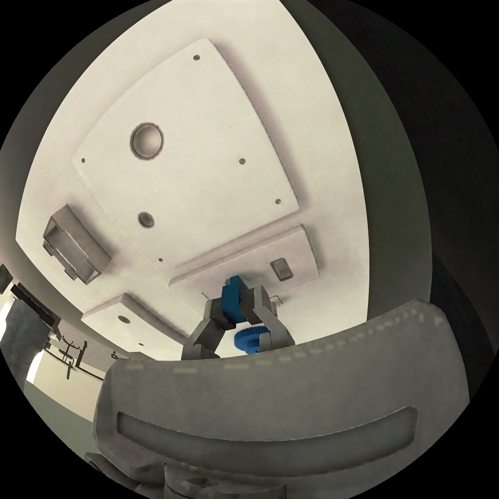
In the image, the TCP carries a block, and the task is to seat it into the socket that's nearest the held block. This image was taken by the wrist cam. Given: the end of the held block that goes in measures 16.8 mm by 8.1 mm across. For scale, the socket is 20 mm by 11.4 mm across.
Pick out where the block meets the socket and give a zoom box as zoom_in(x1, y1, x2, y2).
zoom_in(190, 230, 290, 330)
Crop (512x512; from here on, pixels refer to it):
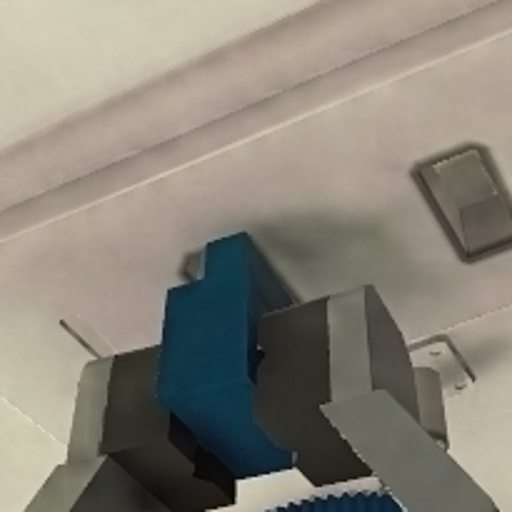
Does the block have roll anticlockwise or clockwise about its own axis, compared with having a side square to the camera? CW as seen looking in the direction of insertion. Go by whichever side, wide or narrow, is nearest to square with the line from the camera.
anticlockwise
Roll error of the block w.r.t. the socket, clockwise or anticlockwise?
clockwise
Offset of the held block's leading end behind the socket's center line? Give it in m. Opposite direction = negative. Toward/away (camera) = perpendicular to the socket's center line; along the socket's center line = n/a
-0.0107
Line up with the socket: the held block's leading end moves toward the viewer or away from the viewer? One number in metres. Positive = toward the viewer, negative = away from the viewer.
-0.0107
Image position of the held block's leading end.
(245, 276)
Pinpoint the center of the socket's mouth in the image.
(242, 292)
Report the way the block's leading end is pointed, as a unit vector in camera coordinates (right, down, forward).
[-0.01, -0.61, 0.80]
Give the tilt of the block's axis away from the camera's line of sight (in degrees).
48
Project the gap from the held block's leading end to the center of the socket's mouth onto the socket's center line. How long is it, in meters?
0.0065 m
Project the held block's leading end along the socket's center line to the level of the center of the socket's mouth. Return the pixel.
(246, 243)
